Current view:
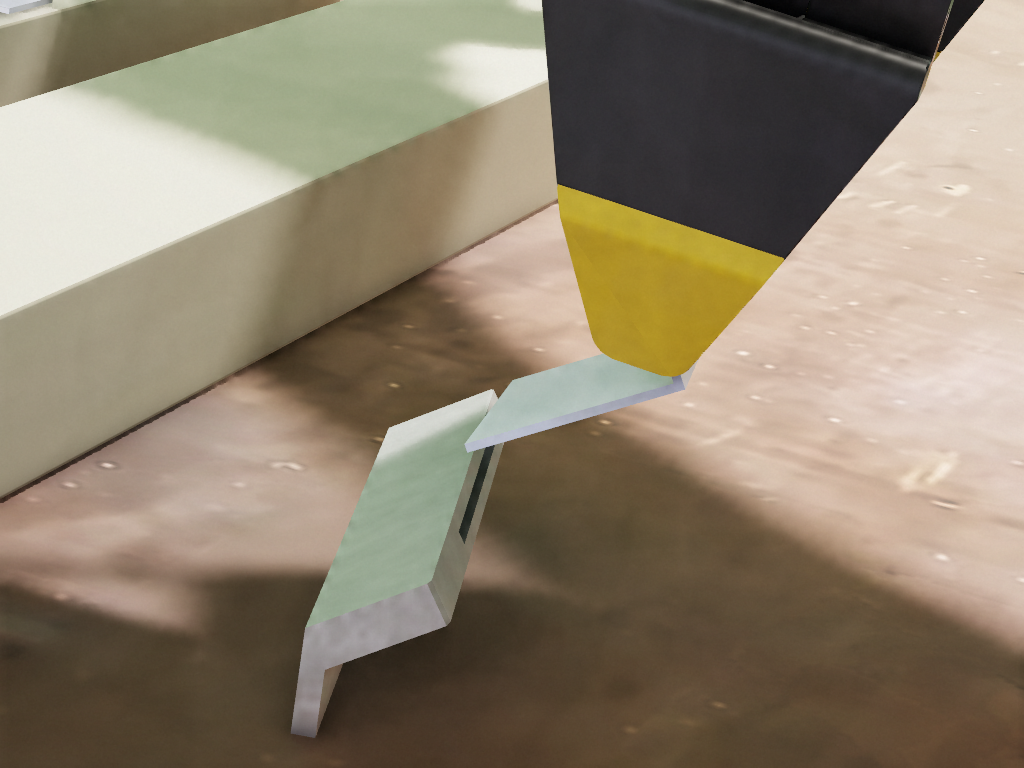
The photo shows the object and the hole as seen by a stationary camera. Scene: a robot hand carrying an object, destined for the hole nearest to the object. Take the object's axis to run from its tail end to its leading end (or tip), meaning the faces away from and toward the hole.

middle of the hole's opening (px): [480, 478]
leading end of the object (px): [491, 414]
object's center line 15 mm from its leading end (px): [573, 389]
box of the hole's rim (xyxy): [458, 419, 499, 544]
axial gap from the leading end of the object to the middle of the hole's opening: 7.7 mm
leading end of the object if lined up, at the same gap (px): [520, 463]
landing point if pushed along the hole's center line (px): [450, 429]
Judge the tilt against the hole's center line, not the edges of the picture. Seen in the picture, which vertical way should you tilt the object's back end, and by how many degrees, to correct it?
Up, 4°
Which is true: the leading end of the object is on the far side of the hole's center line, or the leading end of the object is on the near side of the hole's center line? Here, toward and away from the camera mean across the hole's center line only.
near side
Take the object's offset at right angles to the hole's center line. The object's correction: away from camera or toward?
Away from the camera.
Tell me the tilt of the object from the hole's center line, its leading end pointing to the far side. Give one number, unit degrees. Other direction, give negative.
-1
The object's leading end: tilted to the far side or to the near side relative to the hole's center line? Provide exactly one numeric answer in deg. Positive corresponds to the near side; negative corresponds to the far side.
1
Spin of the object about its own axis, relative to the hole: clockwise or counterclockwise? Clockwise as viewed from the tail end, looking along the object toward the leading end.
clockwise
